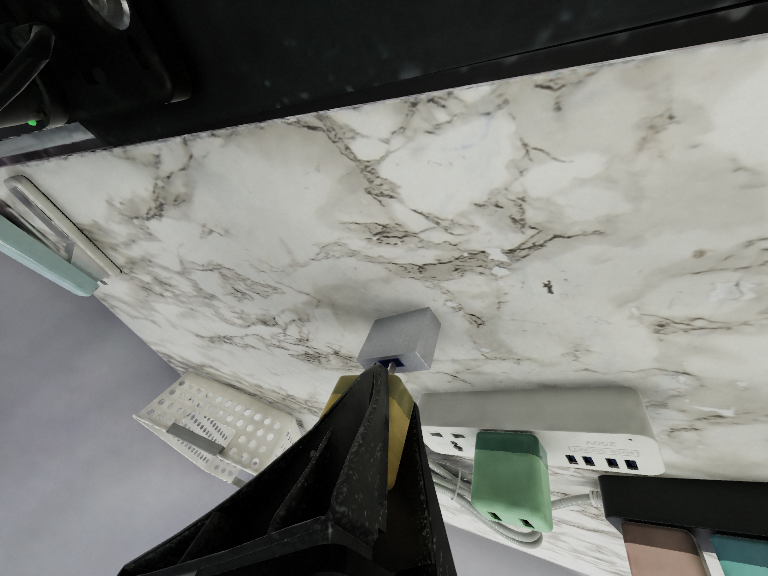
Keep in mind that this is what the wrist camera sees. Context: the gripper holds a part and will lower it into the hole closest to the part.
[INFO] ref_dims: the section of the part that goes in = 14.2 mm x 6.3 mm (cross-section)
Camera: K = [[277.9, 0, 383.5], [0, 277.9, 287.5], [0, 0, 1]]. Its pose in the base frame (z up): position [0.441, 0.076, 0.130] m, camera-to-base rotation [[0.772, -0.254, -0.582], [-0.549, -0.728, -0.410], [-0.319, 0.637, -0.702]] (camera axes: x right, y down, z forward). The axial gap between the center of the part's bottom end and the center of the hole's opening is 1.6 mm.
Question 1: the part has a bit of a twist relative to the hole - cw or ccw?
cw

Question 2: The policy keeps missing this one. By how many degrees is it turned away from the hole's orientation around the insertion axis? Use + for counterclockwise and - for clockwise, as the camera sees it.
-8°

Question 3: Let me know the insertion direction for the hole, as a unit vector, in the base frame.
[0.00, 0.00, -1.00]

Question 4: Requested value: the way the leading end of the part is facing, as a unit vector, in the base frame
[-0.04, -0.01, -1.00]

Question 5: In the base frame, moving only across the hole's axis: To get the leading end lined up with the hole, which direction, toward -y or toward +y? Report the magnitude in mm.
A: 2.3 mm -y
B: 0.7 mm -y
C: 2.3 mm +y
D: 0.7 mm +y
A

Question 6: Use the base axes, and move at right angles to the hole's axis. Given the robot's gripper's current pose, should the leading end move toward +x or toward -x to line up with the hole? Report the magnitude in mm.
+x, 2.6 mm

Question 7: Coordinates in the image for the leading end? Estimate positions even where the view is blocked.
[385, 363]

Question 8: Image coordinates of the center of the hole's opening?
[391, 363]

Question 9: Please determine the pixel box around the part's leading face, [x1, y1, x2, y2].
[373, 360, 396, 366]

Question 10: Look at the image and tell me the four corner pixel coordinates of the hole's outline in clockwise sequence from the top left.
[378, 360], [397, 358], [404, 366], [384, 368]

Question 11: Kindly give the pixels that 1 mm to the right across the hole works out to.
1.6

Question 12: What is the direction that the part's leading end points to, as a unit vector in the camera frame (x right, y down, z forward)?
[0.30, -0.62, 0.73]

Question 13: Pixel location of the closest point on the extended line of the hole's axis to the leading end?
[390, 365]

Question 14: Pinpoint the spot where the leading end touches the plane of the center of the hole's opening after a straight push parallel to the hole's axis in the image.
[385, 361]

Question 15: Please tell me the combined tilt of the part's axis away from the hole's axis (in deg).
2°
